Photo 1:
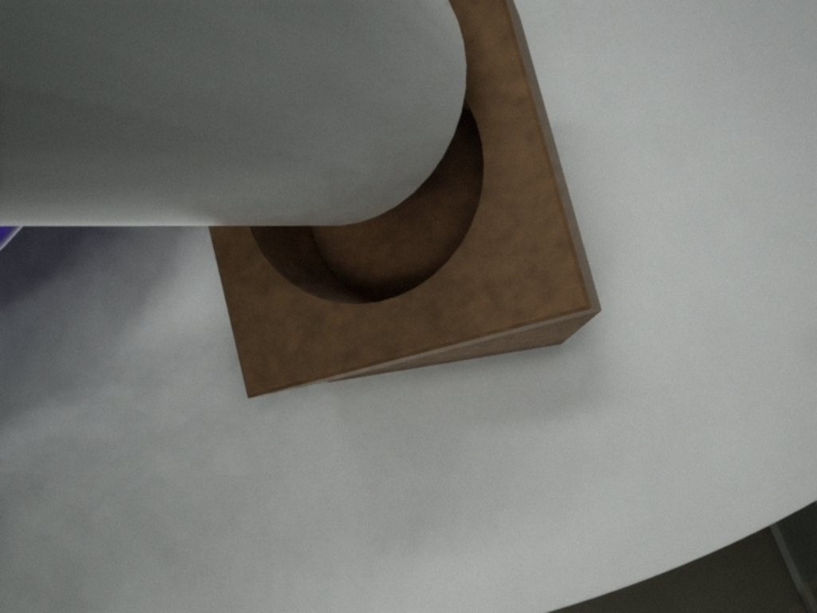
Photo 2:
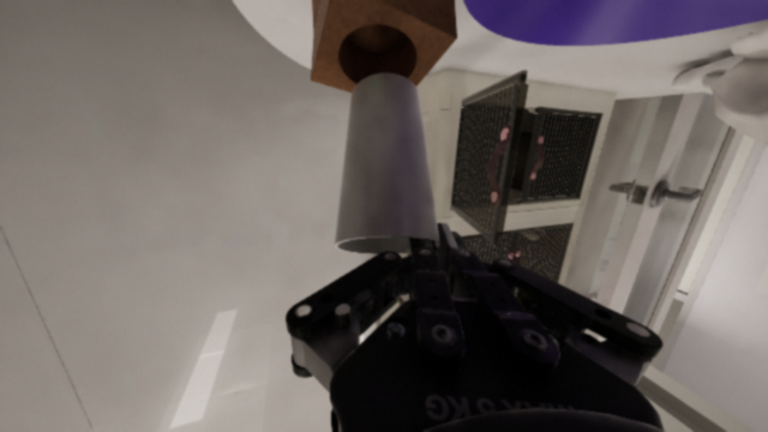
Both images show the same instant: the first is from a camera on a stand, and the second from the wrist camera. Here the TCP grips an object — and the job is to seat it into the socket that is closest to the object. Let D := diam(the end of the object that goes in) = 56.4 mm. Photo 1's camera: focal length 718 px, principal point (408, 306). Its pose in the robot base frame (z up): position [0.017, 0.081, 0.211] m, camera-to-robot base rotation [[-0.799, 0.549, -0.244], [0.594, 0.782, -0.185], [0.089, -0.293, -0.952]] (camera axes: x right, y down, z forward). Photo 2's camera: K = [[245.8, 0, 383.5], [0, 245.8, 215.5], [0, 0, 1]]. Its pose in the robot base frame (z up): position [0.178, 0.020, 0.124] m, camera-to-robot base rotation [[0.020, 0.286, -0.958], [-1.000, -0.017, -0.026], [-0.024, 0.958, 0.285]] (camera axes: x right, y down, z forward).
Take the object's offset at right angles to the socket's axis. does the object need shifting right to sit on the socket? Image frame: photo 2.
no
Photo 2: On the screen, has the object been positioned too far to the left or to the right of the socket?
It has been positioned too far to the right.
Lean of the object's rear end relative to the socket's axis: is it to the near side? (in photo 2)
Yes
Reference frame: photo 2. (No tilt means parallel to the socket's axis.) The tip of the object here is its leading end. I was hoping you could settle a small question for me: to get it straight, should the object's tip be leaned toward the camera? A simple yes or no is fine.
Yes
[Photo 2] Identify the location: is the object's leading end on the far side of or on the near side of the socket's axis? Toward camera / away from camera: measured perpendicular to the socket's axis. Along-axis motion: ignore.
Far side
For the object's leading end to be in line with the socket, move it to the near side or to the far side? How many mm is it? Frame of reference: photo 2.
Near side, 11.5 mm
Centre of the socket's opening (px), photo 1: (356, 174)
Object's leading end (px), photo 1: (334, 87)
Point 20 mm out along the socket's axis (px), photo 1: (318, 155)
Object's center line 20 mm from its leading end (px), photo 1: (275, 57)
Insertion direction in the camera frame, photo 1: [0.30, 0.01, 0.95]
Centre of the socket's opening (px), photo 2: (377, 61)
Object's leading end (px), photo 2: (385, 101)
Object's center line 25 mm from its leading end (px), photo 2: (385, 129)
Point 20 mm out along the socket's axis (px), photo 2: (377, 85)
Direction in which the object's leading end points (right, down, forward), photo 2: [-0.01, -0.96, 0.29]
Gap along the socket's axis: 24.6 mm
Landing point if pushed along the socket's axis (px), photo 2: (385, 73)
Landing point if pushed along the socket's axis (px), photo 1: (378, 121)
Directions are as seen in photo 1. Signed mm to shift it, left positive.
5.3 mm
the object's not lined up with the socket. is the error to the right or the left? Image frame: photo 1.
to the right
